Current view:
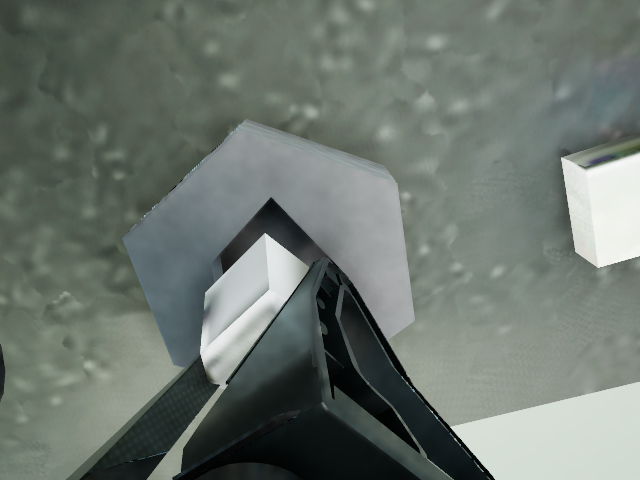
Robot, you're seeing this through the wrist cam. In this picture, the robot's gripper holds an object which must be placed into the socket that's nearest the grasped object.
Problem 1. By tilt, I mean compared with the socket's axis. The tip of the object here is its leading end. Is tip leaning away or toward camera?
toward

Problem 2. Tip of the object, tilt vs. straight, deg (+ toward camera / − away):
15°

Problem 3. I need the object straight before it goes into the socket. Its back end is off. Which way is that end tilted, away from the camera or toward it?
Away from the camera.

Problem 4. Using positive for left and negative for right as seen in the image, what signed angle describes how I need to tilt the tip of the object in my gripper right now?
-8°

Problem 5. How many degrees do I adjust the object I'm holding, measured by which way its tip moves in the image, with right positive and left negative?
8°

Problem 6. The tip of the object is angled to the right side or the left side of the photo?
It is angled to the left side.
